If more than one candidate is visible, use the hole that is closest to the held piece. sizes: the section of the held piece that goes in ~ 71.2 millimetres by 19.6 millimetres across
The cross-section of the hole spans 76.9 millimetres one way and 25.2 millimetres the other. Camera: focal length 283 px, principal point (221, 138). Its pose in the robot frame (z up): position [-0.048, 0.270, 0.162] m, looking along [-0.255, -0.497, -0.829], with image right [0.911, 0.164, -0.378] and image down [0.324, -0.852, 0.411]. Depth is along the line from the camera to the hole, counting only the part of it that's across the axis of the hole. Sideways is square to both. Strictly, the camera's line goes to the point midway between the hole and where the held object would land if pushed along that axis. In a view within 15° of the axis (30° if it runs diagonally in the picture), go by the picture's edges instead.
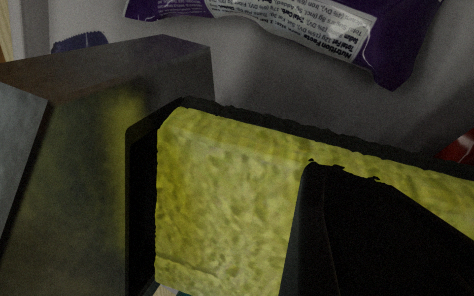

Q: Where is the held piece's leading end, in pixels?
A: (163, 197)

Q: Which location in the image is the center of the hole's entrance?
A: (151, 218)

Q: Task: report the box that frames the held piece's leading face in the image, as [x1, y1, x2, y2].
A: [150, 104, 179, 264]

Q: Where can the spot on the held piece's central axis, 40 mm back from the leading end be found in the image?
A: (280, 234)

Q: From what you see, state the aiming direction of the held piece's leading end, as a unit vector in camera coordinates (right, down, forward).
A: [-0.95, -0.26, 0.15]

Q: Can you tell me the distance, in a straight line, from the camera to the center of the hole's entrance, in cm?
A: 11.1 cm

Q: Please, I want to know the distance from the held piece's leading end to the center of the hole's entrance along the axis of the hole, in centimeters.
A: 0.45 cm

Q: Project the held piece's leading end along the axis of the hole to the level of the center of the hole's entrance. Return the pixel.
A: (152, 192)

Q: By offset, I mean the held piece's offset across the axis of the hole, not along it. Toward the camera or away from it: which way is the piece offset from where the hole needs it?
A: Toward

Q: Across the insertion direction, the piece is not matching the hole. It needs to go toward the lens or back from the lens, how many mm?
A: Back from the lens, 10.1 mm.

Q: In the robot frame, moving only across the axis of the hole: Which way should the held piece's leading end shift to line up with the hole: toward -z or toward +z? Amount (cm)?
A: -z, 0.04 cm

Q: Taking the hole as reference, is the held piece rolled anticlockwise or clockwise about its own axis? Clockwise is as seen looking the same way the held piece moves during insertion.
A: anticlockwise

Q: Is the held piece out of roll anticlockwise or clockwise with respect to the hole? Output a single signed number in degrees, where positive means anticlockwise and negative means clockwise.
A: 4

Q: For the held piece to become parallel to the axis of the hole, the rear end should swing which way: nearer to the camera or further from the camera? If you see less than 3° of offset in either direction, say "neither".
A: nearer

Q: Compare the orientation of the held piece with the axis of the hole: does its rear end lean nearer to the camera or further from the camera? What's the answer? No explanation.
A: further

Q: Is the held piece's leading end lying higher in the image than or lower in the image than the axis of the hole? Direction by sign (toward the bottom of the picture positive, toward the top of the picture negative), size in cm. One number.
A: -0.81

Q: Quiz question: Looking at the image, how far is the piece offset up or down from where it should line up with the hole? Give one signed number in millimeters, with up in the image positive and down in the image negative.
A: +8.1 mm

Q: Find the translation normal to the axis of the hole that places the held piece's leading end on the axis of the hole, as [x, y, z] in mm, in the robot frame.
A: [0.0, -12.9, -0.4]

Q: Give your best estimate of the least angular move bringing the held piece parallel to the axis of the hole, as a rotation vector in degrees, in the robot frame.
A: [0, -8, 0]

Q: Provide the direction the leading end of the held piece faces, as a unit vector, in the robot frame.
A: [-0.99, -0.01, 0.13]

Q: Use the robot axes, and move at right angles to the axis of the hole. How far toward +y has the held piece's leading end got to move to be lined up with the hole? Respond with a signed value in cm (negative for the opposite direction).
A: -1.29

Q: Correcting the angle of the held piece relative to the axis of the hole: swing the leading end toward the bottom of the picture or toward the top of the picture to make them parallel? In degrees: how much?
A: up, 6°

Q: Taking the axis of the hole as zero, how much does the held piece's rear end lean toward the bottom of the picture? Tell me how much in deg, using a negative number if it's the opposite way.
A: -6
